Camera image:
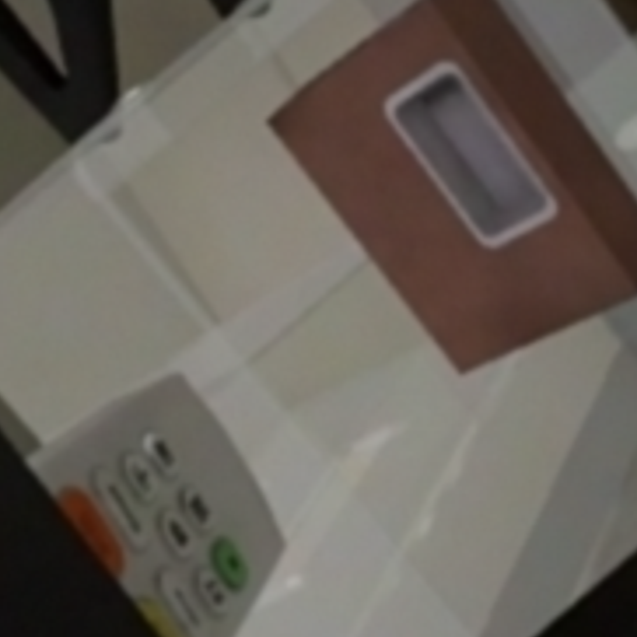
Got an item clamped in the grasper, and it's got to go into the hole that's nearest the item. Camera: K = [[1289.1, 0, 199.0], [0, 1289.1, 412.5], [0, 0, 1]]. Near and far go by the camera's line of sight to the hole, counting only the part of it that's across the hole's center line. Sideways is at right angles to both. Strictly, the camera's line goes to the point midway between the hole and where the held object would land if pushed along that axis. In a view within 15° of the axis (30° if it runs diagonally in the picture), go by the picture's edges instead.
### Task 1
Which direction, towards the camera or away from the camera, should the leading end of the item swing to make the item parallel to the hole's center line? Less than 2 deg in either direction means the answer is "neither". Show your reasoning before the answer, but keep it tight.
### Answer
Leading end at [205, 466]
30 mm back along its center line: [123, 556]
If it were straight, that would be at [117, 575]
The difference has a component of 16.3 px towards the camera
At about 3.39 px/mm, that's 16.3 / 3.39 = 4.8 mm
Its back end leans asin(4.8 / 30) = 9° that way, so its leading end points away from the camera
=> Towards
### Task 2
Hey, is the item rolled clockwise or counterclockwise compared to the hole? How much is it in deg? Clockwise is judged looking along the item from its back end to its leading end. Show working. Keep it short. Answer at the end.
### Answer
Across its leading end, its midline runs from [166, 403] to [244, 529]
Matched to the hole, that would run from [160, 405] to [249, 526]
So it's rolled about 6° clockwise
=> Clockwise, 6 deg
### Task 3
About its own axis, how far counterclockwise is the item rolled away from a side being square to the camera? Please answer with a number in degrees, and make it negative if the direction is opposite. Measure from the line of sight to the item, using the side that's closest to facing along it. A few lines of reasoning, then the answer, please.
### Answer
Across its leading end, its midline runs from [166, 403] to [244, 529]
Square to the camera, that would run from [149, 415] to [262, 518]
So it's rolled about 21° clockwise
=> -21
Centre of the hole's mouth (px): [469, 157]
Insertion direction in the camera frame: [0.49, -0.57, 0.66]
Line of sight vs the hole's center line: 33 deg
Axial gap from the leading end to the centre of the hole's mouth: 130.2 mm
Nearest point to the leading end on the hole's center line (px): [216, 474]
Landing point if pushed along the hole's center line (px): [461, 152]
